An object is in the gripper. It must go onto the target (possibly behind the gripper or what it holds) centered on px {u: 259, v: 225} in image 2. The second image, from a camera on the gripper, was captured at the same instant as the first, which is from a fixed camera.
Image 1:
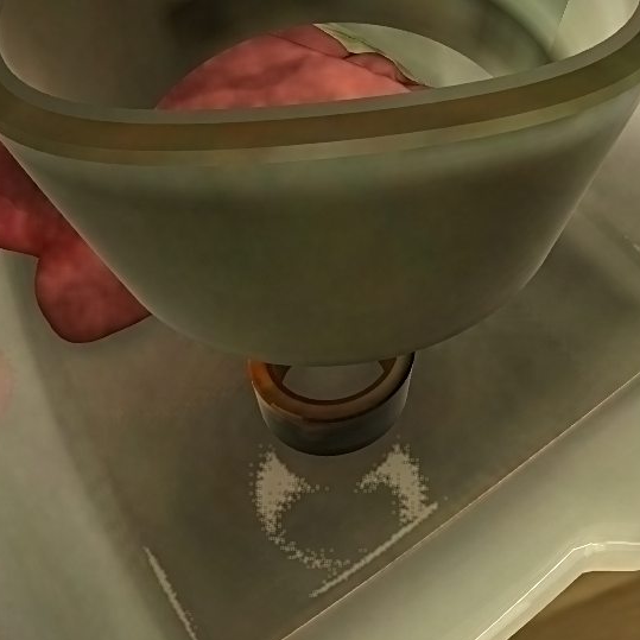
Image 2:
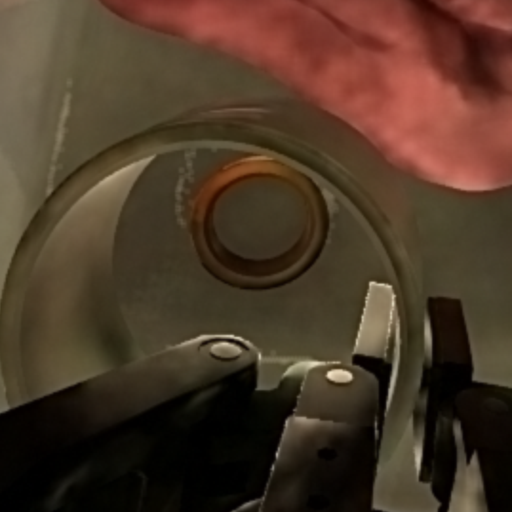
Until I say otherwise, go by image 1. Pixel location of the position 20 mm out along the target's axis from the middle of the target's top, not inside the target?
(330, 301)

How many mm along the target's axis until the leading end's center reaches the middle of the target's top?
67 mm

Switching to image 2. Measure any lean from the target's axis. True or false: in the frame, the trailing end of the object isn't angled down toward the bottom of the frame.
False

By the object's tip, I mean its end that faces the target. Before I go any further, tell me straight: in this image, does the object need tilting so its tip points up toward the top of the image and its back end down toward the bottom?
No

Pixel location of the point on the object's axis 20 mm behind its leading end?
(239, 292)

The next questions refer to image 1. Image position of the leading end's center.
(327, 141)

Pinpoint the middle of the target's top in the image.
(332, 347)

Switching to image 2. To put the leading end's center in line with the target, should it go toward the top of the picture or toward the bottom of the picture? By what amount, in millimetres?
0 mm

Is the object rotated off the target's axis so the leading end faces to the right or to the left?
Right

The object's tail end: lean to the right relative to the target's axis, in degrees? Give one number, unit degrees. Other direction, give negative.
-11

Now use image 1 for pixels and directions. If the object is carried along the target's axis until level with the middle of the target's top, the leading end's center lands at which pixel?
(332, 349)

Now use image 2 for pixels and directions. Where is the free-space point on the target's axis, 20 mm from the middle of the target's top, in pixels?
(259, 234)

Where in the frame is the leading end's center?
(257, 262)

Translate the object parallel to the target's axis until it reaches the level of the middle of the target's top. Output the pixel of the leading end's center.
(259, 226)

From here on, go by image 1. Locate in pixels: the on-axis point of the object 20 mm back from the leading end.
(320, 56)
